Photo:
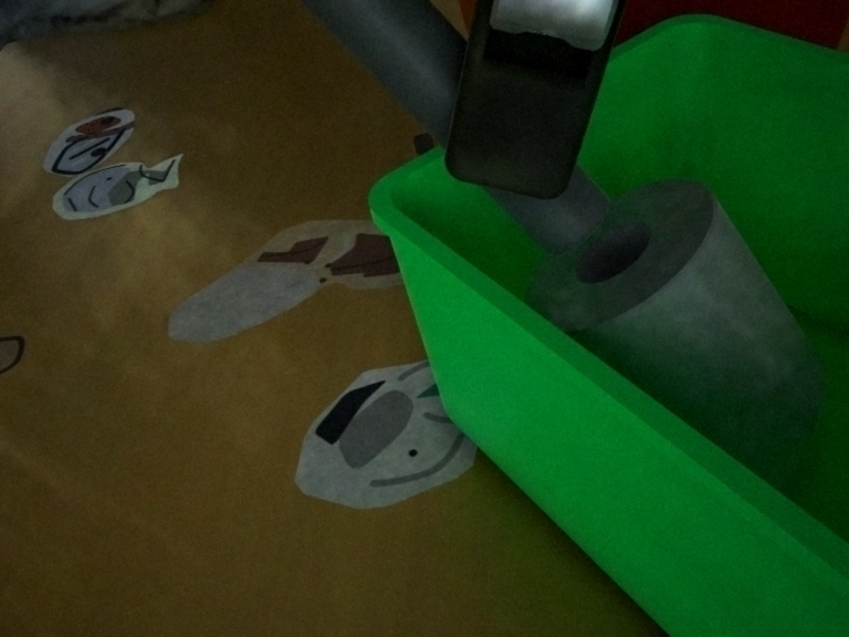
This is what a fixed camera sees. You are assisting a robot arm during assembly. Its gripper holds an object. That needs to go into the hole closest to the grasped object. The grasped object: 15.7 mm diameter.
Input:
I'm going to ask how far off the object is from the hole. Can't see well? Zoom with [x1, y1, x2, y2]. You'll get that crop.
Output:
[280, 0, 750, 470]
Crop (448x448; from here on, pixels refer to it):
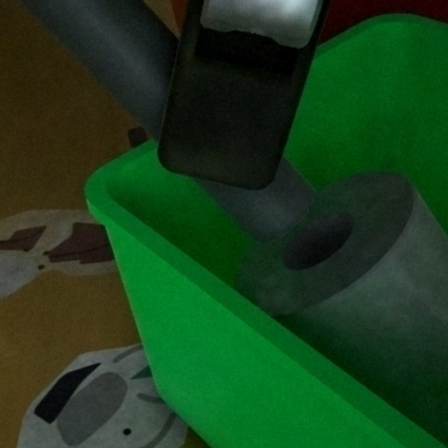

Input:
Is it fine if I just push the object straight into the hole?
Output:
Not yet. Tilt the object's back end 5° to the right and 5° nearer to the camera, pivoting on its leading end. Shift the object 2.2 mm to the right. Then push it straight in.

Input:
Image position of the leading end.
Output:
(286, 218)

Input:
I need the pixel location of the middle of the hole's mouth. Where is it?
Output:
(317, 240)

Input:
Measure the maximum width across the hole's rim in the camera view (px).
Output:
85 px

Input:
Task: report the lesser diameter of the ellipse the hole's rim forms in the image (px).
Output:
39 px

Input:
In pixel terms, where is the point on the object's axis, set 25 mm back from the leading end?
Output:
(202, 129)

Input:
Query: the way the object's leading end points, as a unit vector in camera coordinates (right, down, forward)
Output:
[0.70, 0.65, 0.29]

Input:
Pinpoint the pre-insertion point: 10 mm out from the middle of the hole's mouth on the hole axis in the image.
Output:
(290, 205)

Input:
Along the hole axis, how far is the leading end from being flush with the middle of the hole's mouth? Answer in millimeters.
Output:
8.3 mm

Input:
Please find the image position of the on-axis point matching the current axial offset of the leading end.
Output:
(295, 211)

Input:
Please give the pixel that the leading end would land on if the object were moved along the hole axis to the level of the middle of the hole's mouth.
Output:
(308, 247)

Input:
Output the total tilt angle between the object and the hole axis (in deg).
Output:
7°
